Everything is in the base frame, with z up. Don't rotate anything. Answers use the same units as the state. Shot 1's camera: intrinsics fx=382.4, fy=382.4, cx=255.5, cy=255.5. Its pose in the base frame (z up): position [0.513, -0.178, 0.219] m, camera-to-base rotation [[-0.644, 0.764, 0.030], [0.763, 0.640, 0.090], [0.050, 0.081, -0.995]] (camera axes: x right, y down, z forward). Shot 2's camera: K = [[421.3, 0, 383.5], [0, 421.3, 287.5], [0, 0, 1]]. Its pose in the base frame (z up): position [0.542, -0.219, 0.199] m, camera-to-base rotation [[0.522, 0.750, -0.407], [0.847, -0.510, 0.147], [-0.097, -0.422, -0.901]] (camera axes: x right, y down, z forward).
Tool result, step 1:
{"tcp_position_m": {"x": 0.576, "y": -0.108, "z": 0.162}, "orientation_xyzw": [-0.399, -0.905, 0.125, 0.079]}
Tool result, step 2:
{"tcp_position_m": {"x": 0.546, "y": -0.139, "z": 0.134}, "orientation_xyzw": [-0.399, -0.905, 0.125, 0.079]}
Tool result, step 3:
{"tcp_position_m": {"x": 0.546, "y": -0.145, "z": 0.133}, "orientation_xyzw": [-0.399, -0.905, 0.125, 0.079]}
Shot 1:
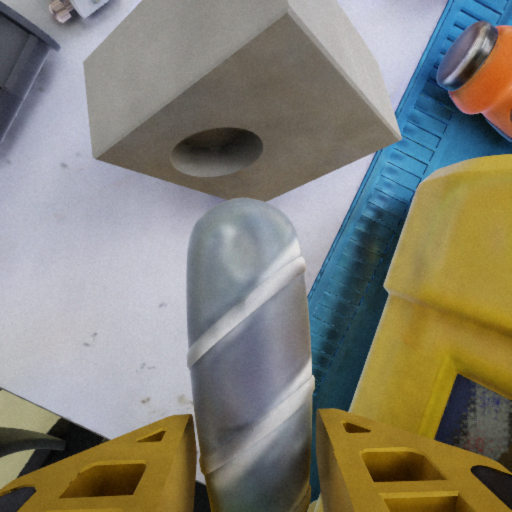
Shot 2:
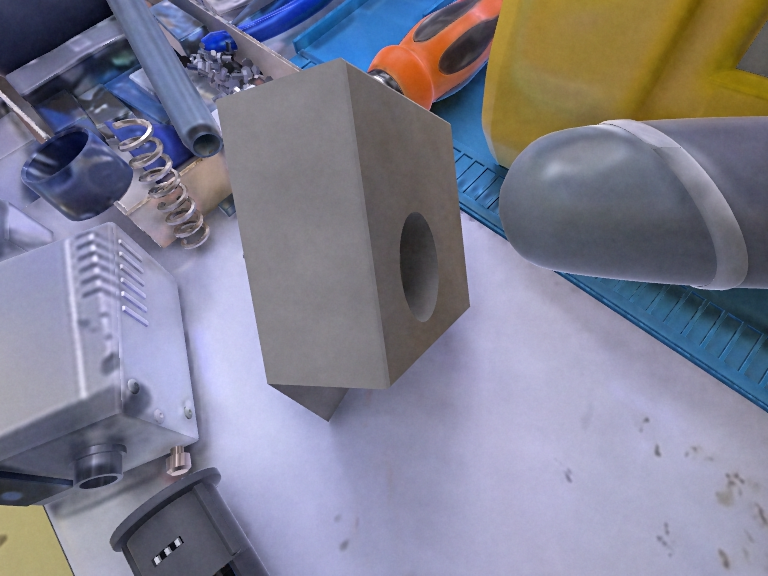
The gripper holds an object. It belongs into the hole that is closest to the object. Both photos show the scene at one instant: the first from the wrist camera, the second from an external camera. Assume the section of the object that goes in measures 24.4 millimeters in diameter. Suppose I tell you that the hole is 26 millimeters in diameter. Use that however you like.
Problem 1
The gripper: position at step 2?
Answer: {"x": 0.546, "y": -0.139, "z": 0.134}
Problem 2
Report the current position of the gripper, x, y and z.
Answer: {"x": 0.546, "y": -0.145, "z": 0.133}
